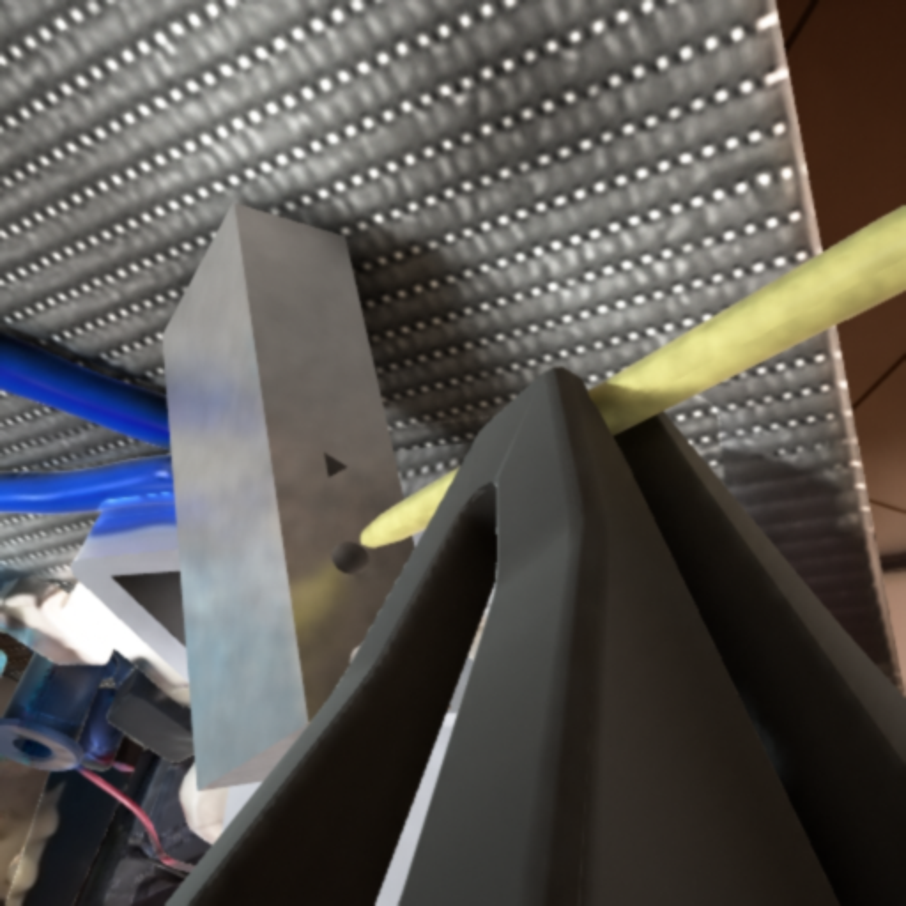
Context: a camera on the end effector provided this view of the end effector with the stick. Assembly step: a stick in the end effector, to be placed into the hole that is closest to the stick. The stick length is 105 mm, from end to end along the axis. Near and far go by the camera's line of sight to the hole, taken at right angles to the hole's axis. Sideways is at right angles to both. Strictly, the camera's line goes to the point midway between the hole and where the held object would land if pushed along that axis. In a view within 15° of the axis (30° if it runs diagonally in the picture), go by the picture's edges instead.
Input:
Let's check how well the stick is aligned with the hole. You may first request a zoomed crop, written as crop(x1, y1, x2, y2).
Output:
crop(300, 420, 490, 610)
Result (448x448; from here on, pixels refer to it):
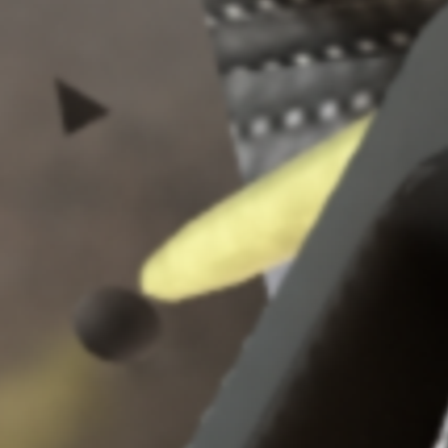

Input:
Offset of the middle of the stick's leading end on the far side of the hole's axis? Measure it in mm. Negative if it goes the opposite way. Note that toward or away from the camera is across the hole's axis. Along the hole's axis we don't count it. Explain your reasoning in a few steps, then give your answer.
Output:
Leading end at (150, 286), hole at (117, 324)
Gap along the axis ≈ 4.8 mm
Pushed straight in, it lands at (117, 315)
Its miss has a component of 5.7 px further from the camera
Scale that way ≈ 11.5 px/mm
Offset = 5.7 / 11.5 = 0.5 mm
Answer: 0.5

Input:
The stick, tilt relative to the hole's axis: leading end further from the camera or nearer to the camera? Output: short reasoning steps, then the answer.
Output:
Leading end at (150, 286)
20 mm back along its center line: (289, 211)
If it were straight, that would be at (311, 148)
The difference has a component of 50.6 px nearer to the camera
At about 11.78 px/mm, that's 50.6 / 11.78 = 4.3 mm
Its tail end leans asin(4.3 / 20) = 12° that way, so its leading end points further from the camera
Answer: further

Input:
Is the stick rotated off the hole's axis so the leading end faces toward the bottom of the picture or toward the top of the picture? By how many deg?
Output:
up, 6 deg

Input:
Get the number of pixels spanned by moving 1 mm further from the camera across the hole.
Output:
11.5

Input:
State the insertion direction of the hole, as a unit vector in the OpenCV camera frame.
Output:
[-0.56, 0.50, 0.66]
